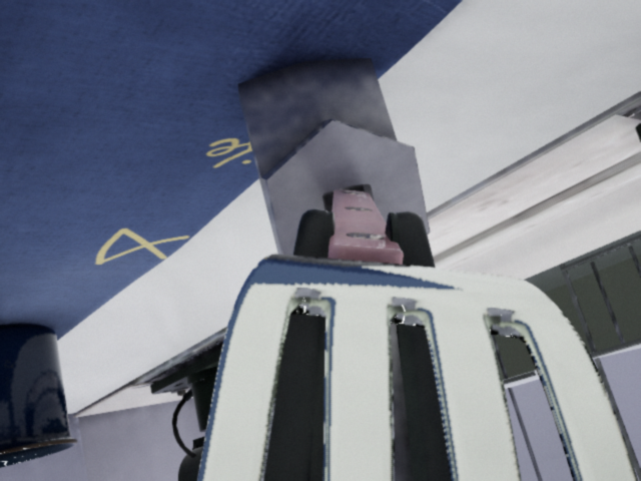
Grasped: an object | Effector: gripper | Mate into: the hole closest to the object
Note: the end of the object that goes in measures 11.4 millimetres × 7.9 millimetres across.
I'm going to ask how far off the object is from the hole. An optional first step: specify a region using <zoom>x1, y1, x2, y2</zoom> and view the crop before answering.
<zoom>300, 150, 410, 260</zoom>
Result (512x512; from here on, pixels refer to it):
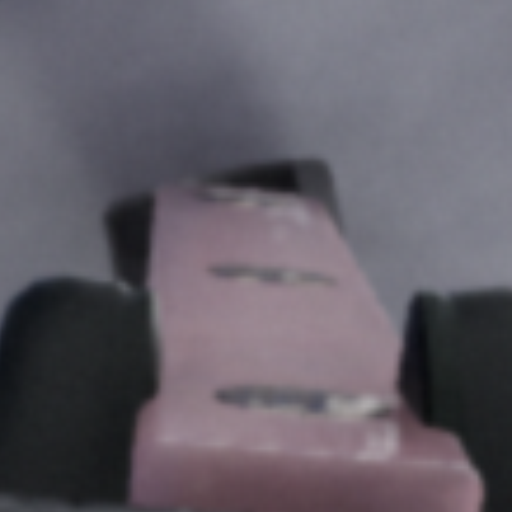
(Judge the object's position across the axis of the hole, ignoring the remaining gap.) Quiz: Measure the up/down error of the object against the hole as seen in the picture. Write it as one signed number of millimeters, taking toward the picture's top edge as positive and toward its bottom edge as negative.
+1.6 mm
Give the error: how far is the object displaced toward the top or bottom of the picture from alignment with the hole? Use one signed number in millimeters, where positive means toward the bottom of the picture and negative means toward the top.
-1.6 mm
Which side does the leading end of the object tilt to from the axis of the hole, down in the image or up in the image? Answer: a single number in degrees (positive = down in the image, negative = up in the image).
-1
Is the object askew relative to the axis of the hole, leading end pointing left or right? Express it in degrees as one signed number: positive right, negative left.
+10
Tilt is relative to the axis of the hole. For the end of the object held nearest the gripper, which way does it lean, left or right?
left
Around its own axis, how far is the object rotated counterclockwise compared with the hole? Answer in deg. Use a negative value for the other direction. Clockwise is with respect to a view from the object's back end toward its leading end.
-17
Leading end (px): (234, 241)
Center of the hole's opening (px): (231, 264)
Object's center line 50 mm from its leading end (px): (251, 326)
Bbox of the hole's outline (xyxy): [98, 148, 362, 380]
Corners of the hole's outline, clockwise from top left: (98, 199), (326, 148), (362, 328), (136, 380)
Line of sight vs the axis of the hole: 12°
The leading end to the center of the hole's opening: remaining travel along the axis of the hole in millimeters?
Unclear when looking along the axis: probably 0 to 6 mm. A side view would help.
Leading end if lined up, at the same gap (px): (232, 264)
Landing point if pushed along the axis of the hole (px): (234, 241)
